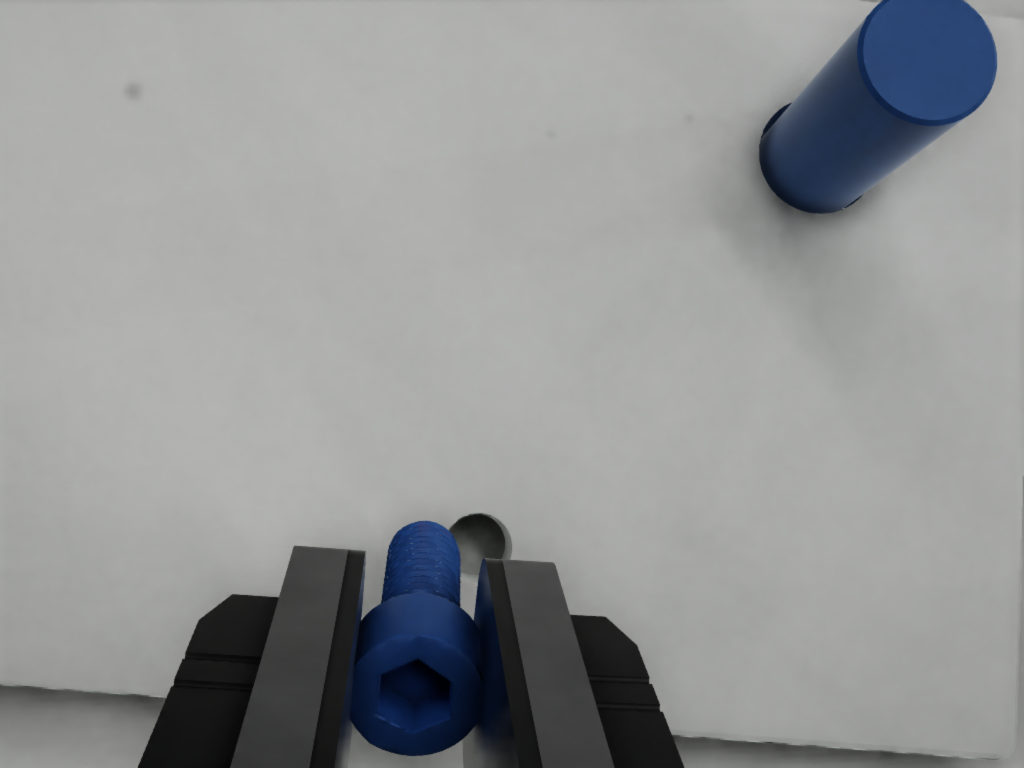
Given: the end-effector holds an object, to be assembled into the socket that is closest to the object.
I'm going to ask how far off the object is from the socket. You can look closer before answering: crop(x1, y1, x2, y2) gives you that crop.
crop(200, 388, 580, 768)
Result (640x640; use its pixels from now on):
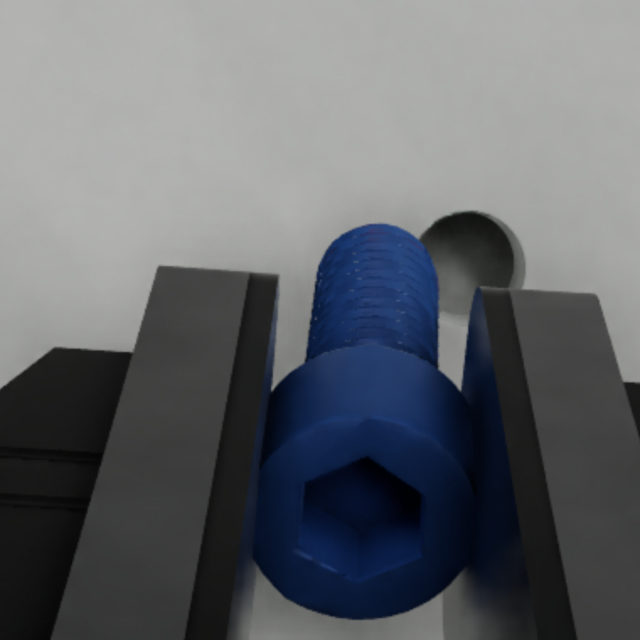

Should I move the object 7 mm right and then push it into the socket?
No. Tilt the object's rear end 25 degrees toward the top of the picture, pivoting on its leading end. Then make that move, and guide it straight in.
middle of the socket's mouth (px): [467, 268]
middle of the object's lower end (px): [377, 278]
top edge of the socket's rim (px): [468, 211]
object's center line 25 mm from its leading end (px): [363, 489]
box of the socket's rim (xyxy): [412, 212, 523, 325]
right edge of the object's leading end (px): [439, 279]
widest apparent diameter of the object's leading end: 123 px
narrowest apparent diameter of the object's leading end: 109 px
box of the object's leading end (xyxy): [316, 223, 439, 333]
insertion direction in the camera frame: [-0.06, 0.11, 0.99]

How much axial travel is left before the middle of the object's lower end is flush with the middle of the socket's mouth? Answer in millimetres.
Hard to tell from nearly end-on: roughly 16 to 32 mm. A side view would help.
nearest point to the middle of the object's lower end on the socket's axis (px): [479, 281]
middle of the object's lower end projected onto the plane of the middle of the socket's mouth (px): [382, 266]
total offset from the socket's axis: 7 mm
